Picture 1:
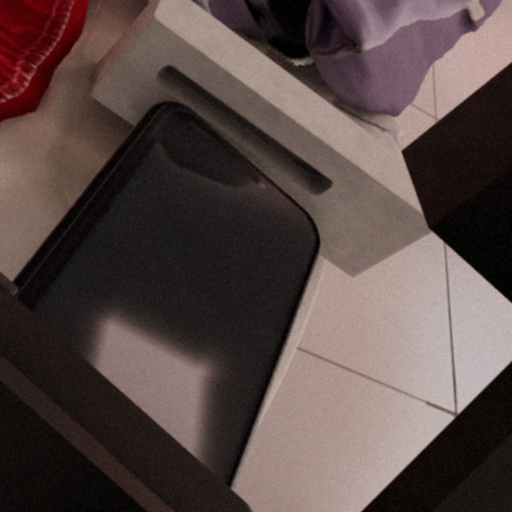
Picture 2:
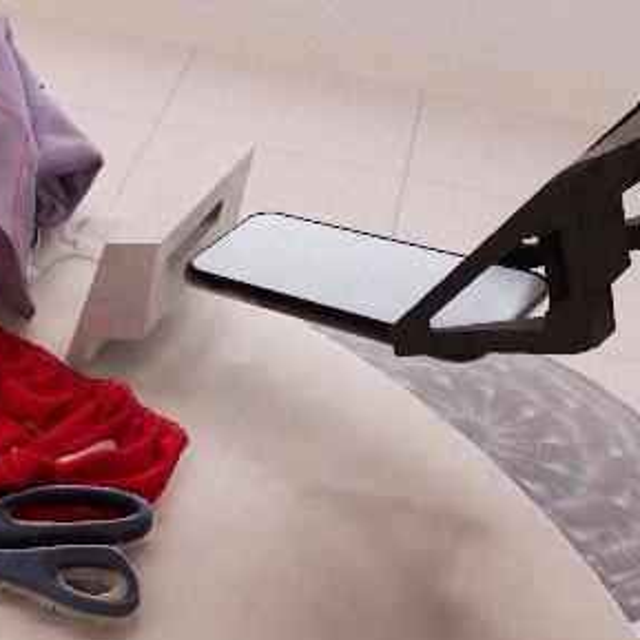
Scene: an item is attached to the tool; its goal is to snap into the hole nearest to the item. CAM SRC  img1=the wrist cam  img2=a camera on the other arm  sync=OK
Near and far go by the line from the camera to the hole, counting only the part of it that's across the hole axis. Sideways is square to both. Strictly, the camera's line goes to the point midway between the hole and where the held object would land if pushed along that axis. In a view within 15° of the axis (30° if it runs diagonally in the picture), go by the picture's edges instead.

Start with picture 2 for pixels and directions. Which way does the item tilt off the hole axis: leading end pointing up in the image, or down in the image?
Up
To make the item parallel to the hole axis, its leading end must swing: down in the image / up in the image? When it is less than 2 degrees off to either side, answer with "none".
Down
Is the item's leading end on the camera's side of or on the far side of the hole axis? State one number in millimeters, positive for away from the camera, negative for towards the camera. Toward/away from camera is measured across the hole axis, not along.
5.0
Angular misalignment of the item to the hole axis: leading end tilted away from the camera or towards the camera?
Away
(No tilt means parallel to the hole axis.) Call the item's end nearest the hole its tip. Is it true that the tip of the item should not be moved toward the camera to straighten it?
No
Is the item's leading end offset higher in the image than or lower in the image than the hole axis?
Lower
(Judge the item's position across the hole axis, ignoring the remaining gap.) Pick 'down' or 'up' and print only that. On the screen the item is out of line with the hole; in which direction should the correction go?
up
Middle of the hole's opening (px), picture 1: (244, 132)
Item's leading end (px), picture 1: (243, 162)
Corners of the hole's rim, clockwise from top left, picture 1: (167, 62), (336, 183), (316, 198), (151, 80)
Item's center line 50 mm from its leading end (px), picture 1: (196, 247)
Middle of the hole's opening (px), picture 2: (193, 238)
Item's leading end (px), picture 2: (215, 243)
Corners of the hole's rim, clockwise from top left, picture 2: (223, 197), (218, 220), (161, 281), (165, 258)
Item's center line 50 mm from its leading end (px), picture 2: (299, 265)
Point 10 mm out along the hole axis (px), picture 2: (211, 238)
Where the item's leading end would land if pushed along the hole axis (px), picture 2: (194, 243)
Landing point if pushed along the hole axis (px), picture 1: (246, 144)
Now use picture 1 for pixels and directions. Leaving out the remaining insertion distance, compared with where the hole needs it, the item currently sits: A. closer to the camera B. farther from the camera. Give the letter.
B
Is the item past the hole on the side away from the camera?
Yes
